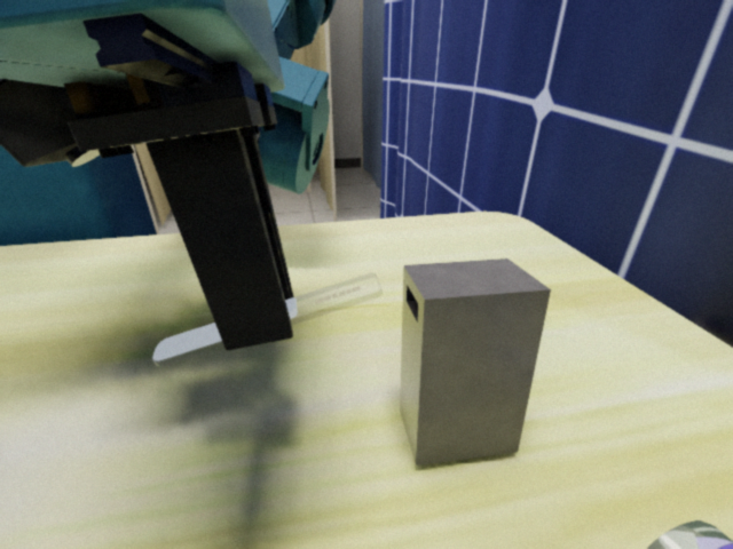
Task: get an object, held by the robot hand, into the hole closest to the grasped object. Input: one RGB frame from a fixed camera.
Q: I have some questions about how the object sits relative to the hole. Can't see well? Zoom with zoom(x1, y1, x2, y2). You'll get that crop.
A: zoom(250, 170, 470, 390)
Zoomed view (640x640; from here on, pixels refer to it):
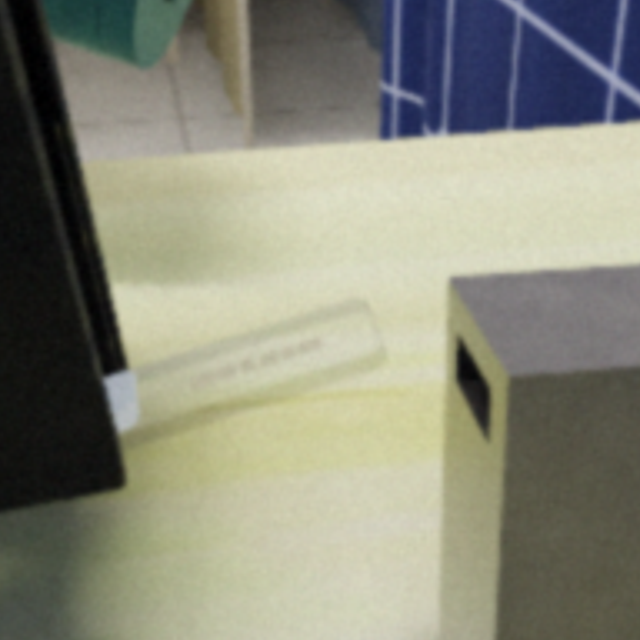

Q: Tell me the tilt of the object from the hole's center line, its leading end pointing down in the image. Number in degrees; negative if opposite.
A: -14

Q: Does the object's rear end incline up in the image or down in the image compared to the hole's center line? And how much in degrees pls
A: Down, 14 degrees

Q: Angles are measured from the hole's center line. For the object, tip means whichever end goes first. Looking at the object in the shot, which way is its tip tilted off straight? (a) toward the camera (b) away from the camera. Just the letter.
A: a

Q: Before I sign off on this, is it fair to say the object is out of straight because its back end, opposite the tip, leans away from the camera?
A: Yes

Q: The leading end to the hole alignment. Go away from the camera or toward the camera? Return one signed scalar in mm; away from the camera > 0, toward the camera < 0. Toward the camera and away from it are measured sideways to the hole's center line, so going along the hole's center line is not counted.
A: -0.9

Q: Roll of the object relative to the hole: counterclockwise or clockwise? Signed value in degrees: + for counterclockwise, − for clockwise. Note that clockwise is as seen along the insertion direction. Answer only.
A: -13
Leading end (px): (376, 328)
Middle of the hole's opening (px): (472, 385)
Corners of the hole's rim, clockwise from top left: (457, 331), (491, 390), (488, 445), (456, 381)
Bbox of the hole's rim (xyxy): [456, 331, 491, 445]
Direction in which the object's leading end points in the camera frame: [0.95, -0.31, 0.02]
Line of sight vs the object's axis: 88 degrees
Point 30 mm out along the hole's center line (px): (244, 403)
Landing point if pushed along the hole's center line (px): (465, 321)
